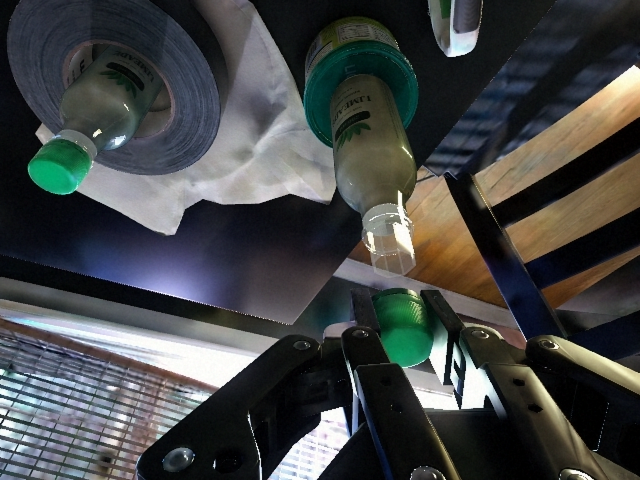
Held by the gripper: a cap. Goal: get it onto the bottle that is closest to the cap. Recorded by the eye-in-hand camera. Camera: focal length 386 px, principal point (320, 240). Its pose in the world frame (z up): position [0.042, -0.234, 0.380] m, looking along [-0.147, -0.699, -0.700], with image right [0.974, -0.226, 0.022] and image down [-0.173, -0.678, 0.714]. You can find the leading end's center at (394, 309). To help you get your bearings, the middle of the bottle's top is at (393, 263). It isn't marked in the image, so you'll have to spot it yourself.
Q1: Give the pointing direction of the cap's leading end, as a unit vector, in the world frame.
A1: [-0.01, -0.19, -0.98]
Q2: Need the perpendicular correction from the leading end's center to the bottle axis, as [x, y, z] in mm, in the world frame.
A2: [3.5, 2.6, 0.0]
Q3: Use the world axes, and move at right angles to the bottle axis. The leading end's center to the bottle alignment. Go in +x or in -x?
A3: +x
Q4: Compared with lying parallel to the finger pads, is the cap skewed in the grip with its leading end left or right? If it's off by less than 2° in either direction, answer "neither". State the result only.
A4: neither
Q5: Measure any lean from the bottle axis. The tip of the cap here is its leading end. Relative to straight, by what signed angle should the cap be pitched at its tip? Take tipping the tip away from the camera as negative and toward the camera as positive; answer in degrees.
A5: +11°
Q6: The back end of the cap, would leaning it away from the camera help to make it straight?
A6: Yes
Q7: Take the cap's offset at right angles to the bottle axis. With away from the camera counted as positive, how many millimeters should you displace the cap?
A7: -2 mm
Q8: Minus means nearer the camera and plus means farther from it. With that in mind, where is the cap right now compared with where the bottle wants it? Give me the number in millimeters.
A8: +2 mm
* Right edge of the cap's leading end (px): (424, 304)
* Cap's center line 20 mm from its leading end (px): (402, 346)
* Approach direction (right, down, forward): [-0.02, -0.71, 0.70]
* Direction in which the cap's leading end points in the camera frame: [0.01, -0.57, 0.82]
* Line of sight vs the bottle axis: 50°
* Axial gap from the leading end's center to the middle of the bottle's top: 2.3 cm
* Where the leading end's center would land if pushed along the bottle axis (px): (386, 268)
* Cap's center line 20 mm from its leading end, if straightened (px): (402, 352)
